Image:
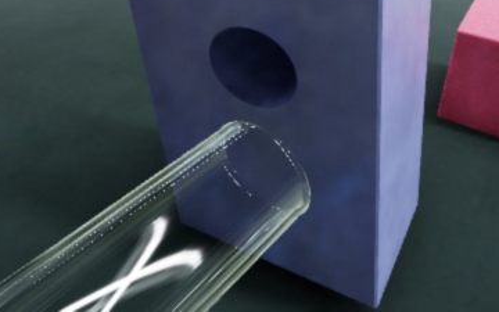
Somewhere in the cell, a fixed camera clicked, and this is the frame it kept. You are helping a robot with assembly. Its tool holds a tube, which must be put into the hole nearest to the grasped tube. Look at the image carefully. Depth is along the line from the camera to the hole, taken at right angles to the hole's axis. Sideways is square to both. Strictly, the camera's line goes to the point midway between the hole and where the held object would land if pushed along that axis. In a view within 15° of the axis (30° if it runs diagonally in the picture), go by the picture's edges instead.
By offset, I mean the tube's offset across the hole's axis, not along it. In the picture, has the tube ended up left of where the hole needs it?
No
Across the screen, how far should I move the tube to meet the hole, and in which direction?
14.6 mm to the left
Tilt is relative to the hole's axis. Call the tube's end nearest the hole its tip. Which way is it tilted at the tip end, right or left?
right
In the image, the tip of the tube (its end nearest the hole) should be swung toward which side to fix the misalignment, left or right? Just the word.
left
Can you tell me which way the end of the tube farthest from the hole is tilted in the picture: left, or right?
Left
